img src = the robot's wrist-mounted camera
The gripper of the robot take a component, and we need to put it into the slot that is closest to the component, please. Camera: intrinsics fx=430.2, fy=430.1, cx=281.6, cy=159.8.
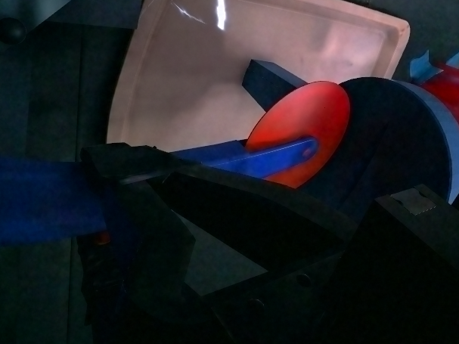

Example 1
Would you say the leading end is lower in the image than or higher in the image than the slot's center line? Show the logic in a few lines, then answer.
Leading end at (342, 135), slot at (360, 169)
Gap along the axis ≈ 3.2 mm
Pushed straight in, it lands at (346, 135)
Its miss has a component of 34.9 px up in the image
Scale that way ≈ 2.1 px/mm
Offset = 34.9 / 2.1 = 16.6 mm
So: higher
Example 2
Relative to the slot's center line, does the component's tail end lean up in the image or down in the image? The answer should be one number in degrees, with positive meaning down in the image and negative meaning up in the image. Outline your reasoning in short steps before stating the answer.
Leading end at (342, 135)
50 mm back along its center line: (261, 148)
If it were straight, that would be at (267, 136)
The difference has a component of 11.0 px down in the image
At about 2.52 px/mm, that's 11.0 / 2.52 = 4.4 mm
Its tail end leans asin(4.4 / 50) = 5° that way, so its leading end points up in the image
So: 5
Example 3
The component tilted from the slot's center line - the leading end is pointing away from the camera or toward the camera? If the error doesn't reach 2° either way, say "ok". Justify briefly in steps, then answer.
If it were straight, the component would be seen about 36° from end-on
It's seen about 41° from end-on
Its tail end leans 41 - 36 = 5° away from the camera, so its leading end points toward the camera
So: toward
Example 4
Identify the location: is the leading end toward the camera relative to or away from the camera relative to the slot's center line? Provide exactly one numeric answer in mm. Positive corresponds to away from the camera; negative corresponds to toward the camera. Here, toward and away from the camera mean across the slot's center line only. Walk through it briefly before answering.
Leading end at (342, 135), slot at (360, 169)
Gap along the axis ≈ 3.2 mm
Pushed straight in, it lands at (346, 135)
Its miss has a component of 11.6 px away from the camera
Scale that way ≈ 1.75 px/mm
Offset = 11.6 / 1.75 = 6.6 mm
So: 6.6
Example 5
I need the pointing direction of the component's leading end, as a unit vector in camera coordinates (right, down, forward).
[0.75, -0.14, 0.65]
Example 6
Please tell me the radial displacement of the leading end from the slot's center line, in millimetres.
17.9 mm
